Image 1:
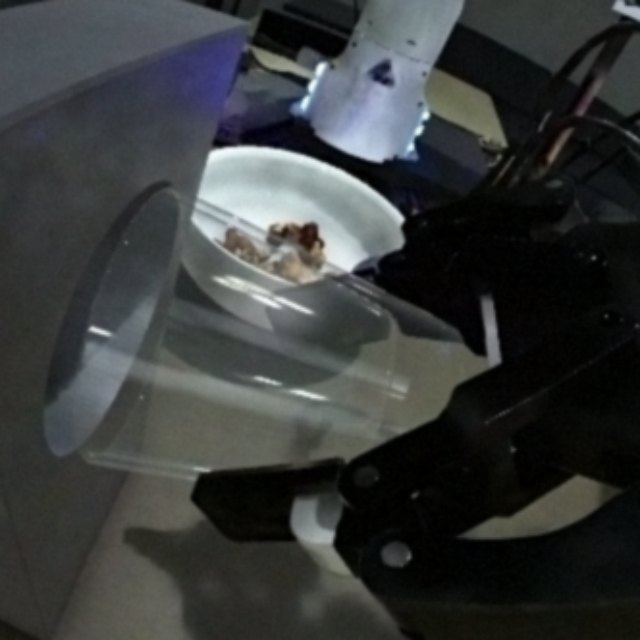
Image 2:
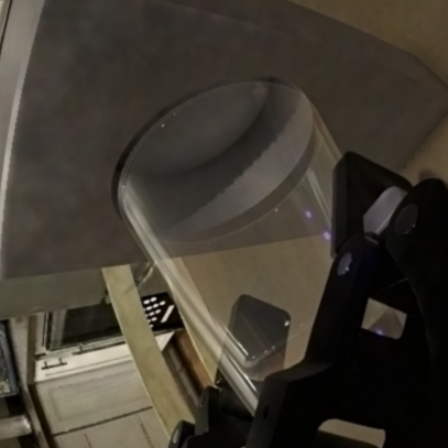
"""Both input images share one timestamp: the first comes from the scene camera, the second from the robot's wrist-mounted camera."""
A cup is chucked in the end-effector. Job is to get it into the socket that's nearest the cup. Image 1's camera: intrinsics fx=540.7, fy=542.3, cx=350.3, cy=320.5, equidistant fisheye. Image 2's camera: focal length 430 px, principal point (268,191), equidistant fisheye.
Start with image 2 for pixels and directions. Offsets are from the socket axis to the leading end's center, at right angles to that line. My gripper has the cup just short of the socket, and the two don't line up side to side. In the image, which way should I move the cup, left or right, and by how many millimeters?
Left, 0.6 mm

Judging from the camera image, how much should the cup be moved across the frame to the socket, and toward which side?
0.6 mm toward the left

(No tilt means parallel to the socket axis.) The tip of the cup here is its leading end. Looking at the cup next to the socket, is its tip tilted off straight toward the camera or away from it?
Its tip is tilted off away from the camera.
